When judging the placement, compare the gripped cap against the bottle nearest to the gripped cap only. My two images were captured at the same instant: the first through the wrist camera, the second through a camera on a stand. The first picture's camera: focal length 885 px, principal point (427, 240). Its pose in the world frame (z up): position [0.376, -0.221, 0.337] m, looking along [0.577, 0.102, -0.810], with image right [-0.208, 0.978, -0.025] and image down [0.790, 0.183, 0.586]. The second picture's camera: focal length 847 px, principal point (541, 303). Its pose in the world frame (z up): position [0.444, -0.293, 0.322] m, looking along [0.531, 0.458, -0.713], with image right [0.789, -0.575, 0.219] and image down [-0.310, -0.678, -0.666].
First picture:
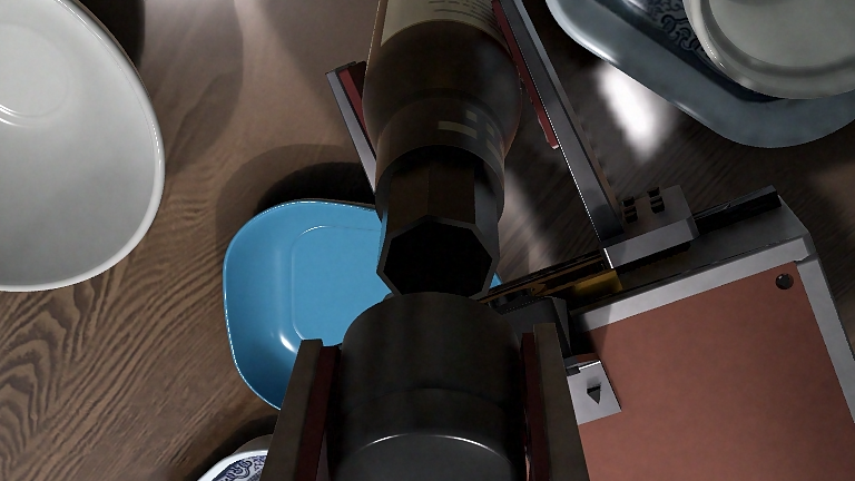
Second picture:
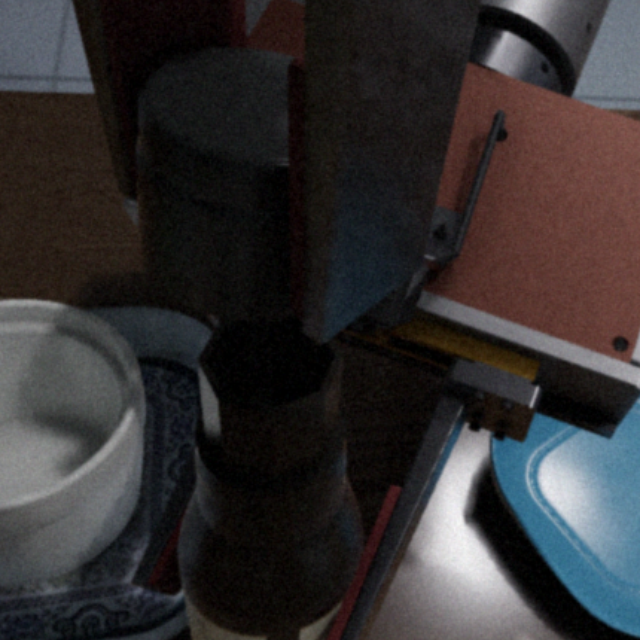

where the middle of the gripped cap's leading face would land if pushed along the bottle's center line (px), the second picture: (254, 371)
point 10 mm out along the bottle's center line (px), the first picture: (436, 296)
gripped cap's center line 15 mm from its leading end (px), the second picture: (255, 171)

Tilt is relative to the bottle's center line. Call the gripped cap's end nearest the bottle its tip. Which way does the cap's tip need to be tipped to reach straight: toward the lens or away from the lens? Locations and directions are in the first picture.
Away from the lens, by 6°.

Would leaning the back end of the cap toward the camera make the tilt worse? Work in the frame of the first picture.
No
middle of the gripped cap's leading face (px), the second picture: (249, 249)
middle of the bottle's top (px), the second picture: (271, 357)
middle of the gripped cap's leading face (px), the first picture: (430, 354)
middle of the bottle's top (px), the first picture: (437, 265)
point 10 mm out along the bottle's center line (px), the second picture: (271, 322)

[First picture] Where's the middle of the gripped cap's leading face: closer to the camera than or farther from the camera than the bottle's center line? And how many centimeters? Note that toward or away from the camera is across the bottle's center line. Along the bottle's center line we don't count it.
0.43 cm closer
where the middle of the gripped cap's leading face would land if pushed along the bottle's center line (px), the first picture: (434, 248)
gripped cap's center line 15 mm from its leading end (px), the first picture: (429, 425)
